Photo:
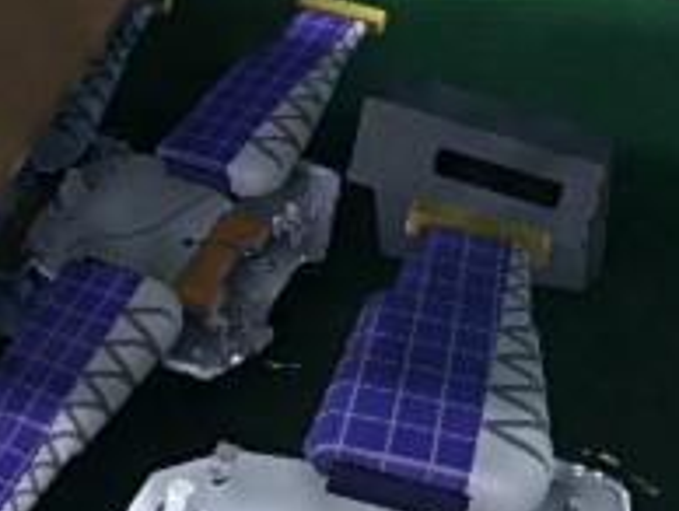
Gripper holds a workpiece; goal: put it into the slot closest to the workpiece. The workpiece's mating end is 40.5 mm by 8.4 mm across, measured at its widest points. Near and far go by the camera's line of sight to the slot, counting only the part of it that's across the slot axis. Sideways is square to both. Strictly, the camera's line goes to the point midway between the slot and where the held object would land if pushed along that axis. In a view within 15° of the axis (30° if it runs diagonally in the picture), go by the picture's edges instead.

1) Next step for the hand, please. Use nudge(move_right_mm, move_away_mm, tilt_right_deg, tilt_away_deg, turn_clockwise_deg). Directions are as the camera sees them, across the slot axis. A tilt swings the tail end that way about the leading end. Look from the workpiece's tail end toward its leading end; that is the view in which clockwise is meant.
nudge(-0.6, -1.4, -7, -2, -1)
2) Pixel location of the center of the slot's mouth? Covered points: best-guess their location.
(497, 178)
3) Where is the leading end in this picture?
(479, 224)
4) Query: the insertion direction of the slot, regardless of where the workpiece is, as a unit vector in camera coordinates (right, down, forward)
[0.24, -0.36, 0.90]
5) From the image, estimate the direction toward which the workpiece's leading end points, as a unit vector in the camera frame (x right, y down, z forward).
[0.14, -0.44, 0.89]
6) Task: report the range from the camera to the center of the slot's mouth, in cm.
36.9 cm
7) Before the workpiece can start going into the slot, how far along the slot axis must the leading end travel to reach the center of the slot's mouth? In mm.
Unclear at this size: about 22 to 60 mm. A closer look would settle it.
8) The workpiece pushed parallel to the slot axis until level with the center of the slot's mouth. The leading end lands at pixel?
(497, 183)
